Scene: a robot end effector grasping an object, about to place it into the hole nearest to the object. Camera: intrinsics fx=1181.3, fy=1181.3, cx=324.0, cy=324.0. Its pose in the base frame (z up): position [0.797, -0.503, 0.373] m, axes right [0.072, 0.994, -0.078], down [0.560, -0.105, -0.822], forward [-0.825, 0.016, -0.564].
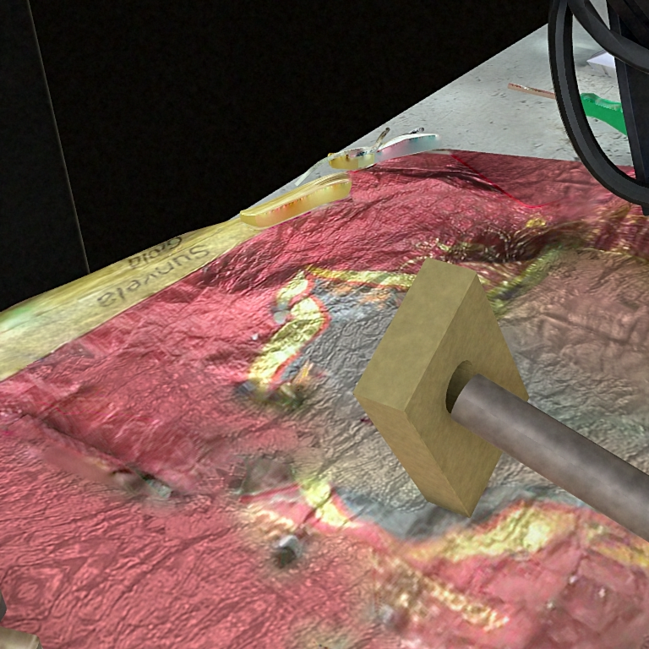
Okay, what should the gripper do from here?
Tilt the object's tail end 12.4° up in the image and 8.3° closer to the camera, pivoting on its leading end. Shift the object 2.9 mm up in the image and 4.2 mm farther from the camera. Then push it straight in.
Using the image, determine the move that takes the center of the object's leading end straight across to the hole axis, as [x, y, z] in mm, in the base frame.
[-3.9, 3.2, -0.6]
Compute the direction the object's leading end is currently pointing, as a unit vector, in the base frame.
[-0.64, -0.73, 0.25]
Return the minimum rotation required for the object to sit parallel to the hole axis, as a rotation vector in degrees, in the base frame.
[11, -9, 2]
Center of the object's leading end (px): (466, 396)
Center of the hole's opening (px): (459, 387)
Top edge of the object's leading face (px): (479, 373)
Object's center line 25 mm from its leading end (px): (517, 428)
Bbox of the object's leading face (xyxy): [450, 373, 481, 419]
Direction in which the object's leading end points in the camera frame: [-0.79, -0.49, 0.37]
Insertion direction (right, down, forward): [-0.82, -0.27, 0.51]
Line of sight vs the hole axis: 66.8°
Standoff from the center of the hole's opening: 5.9 mm
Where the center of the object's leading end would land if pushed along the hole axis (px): (453, 392)
